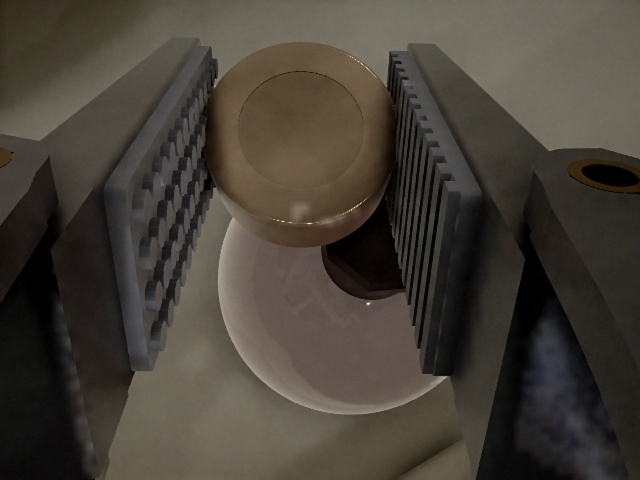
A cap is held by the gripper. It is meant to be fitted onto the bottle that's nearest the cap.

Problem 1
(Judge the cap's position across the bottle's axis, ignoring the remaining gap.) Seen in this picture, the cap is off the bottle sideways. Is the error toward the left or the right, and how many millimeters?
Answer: Toward the left, 15 mm
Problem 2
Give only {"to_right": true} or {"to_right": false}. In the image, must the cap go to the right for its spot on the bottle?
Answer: {"to_right": true}
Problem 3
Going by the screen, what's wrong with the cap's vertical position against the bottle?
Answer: It's high
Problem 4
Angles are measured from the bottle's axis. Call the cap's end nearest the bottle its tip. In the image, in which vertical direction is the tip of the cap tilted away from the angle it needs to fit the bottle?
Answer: Down
